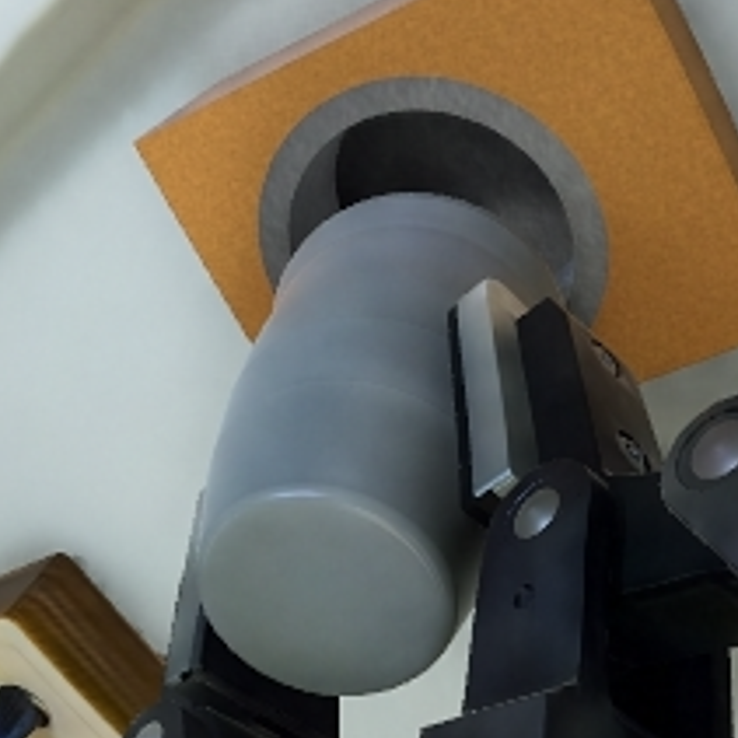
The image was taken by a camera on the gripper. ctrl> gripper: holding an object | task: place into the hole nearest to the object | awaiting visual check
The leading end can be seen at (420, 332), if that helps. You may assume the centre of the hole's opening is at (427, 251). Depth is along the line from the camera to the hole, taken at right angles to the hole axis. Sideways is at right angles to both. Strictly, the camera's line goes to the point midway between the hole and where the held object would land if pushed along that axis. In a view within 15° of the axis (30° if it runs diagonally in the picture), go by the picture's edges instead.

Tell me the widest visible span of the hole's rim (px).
293 px
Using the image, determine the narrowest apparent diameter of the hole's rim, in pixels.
258 px
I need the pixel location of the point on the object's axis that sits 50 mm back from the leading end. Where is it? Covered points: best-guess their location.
(359, 499)
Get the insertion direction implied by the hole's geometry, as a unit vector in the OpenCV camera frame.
[0.29, -0.29, 0.91]
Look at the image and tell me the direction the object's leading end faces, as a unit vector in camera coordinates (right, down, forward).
[0.20, -0.19, 0.96]
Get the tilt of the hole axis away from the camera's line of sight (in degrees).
28.2°
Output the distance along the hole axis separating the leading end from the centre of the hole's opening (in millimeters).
8.1 mm
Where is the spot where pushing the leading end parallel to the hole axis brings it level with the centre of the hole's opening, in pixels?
(432, 309)
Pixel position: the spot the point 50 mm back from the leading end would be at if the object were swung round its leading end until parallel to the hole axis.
(322, 528)
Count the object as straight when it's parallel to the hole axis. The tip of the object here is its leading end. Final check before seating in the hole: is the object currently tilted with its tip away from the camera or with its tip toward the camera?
It is tilted with its tip 7.5° away from the camera.
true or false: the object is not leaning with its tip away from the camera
false
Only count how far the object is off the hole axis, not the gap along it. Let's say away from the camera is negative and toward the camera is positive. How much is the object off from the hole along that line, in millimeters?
-9.3 mm
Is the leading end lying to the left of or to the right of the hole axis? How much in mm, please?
Right, 4.9 mm
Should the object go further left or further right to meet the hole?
left
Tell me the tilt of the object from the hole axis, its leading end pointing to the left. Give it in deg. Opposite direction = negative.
2.5
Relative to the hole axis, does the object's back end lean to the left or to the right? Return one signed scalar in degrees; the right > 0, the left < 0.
2.5
